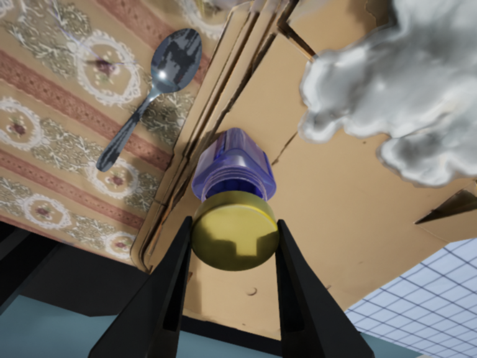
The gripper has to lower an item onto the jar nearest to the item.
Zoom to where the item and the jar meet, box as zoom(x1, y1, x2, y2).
zoom(160, 120, 320, 280)
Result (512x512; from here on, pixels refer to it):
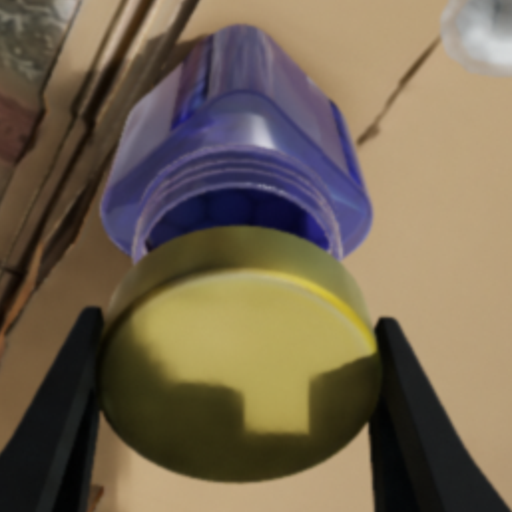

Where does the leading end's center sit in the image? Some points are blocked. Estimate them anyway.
(238, 336)

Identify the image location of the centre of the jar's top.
(237, 270)

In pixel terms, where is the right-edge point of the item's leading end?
(369, 336)

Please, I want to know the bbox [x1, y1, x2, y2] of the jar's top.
[133, 182, 339, 345]

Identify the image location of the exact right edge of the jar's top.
(340, 270)

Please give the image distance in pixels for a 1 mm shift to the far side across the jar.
3.1

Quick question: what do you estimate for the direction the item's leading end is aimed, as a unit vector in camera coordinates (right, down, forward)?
[-0.02, -0.48, 0.88]

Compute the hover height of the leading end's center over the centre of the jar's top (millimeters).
26 mm

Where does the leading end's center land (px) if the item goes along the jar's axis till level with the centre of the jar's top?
(238, 263)

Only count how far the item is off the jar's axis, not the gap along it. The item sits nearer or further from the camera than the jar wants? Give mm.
Nearer, 2 mm.

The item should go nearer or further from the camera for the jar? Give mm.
Further, 2 mm.

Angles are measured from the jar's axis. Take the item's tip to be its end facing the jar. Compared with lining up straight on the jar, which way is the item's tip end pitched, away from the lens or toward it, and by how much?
Away from the lens, 3.0°

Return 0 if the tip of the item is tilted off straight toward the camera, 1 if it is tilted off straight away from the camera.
1
